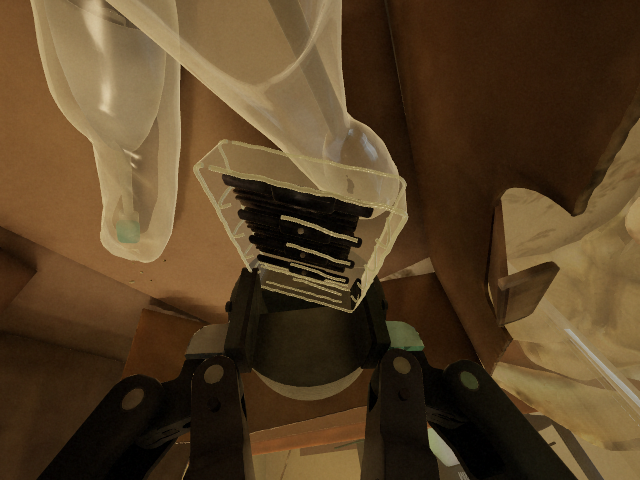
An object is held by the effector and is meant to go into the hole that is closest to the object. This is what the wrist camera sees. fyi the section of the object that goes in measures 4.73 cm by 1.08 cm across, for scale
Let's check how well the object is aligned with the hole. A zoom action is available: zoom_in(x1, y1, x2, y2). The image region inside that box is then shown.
zoom_in(170, 80, 450, 360)
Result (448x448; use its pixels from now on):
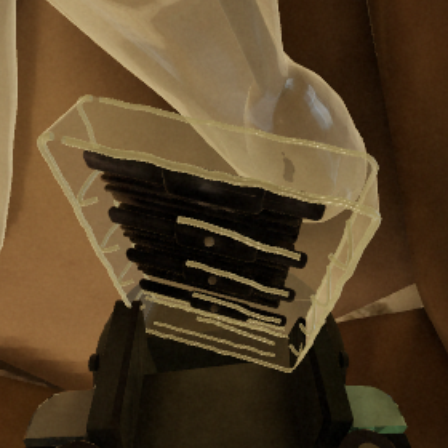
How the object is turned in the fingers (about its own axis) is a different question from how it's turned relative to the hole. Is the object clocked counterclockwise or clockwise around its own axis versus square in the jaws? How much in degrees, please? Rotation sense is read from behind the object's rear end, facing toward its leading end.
clockwise, 17.7 degrees
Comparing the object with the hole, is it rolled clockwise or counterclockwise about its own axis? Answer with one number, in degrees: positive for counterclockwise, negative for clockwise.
-22.1
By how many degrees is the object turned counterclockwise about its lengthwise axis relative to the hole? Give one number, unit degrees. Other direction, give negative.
-22.1
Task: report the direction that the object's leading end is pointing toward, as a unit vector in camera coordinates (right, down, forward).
[-0.03, 0.51, 0.86]
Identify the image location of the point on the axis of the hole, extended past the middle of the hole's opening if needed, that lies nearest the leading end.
x=219, y=335
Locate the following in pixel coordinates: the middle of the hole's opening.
x=220, y=347
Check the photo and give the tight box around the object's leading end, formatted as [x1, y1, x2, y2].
[146, 303, 292, 371]
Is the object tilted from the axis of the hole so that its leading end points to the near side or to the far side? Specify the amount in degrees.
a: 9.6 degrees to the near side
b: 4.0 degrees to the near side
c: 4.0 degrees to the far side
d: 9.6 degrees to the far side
d
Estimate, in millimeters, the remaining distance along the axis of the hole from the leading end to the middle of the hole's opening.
7 mm
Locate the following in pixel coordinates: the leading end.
x=220, y=336
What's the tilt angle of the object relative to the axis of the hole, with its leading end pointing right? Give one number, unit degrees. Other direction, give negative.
-0.3
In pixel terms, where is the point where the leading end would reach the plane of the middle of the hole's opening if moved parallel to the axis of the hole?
x=221, y=347
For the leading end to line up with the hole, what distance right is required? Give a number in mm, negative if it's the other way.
0
